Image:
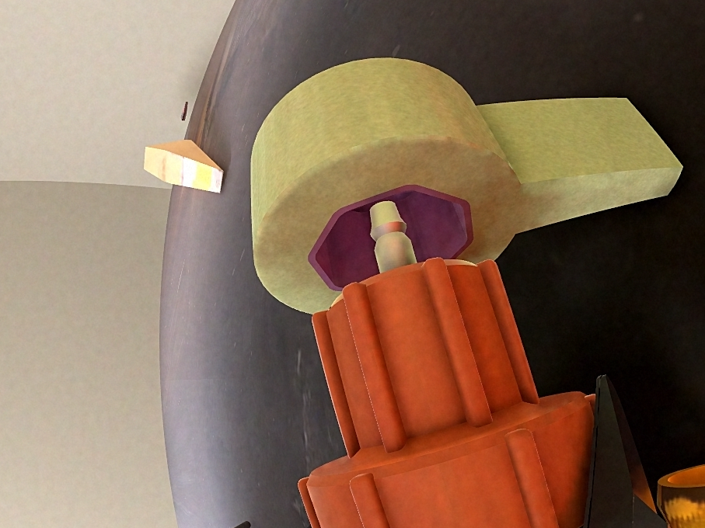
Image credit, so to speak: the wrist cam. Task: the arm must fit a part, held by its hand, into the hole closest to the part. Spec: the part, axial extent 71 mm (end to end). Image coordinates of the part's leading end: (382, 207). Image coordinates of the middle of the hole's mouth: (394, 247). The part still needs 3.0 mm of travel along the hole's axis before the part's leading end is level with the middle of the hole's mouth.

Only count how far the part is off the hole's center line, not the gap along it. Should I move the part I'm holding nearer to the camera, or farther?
I should move it farther.
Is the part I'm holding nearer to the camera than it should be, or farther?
It's nearer than it should be.
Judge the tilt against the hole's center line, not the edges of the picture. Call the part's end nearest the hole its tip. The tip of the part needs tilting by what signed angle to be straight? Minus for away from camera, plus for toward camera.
-15°
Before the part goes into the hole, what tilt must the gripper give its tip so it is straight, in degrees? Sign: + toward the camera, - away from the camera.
-15°
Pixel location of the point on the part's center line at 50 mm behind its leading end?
(443, 423)
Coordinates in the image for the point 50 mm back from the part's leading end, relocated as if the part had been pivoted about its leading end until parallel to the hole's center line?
(447, 417)
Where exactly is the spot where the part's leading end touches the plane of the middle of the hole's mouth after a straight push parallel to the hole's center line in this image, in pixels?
(379, 198)
